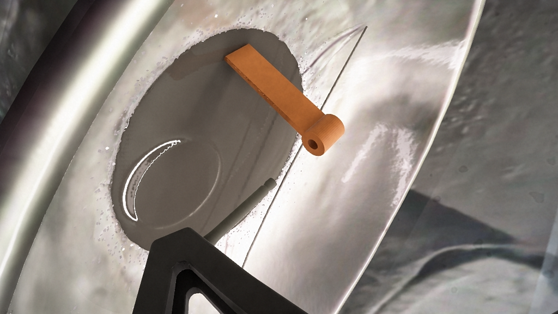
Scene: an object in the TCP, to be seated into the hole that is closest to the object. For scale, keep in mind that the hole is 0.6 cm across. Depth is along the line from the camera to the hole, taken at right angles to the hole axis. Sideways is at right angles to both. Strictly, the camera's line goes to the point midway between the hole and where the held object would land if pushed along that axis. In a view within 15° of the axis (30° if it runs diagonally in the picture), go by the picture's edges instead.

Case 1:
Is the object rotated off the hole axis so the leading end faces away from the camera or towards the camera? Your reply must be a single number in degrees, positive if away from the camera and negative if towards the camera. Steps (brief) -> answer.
If it were straight, the object would be seen about 63° from end-on
It's seen about 63° from end-on
Its back end leans 63 - 63 = 0°
Answer: 0
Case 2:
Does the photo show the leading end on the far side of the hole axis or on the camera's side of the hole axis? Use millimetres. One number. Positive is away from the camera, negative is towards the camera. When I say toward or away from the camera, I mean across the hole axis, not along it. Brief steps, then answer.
Leading end at (273,181), hole at (312,144)
Gap along the axis ≈ 28.0 mm
Pushed straight in, it lands at (308,148)
Its miss has a component of 5.5 px away from the camera
Scale that way ≈ 1.19 px/mm
Offset = 5.5 / 1.19 = 4.6 mm
Answer: 4.6
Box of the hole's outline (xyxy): [307, 139, 317, 149]
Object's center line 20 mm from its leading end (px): (242,210)
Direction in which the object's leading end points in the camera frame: [0.64, -0.56, 0.52]
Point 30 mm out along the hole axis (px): (273,181)
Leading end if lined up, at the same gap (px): (276,178)
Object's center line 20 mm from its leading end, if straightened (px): (242,210)
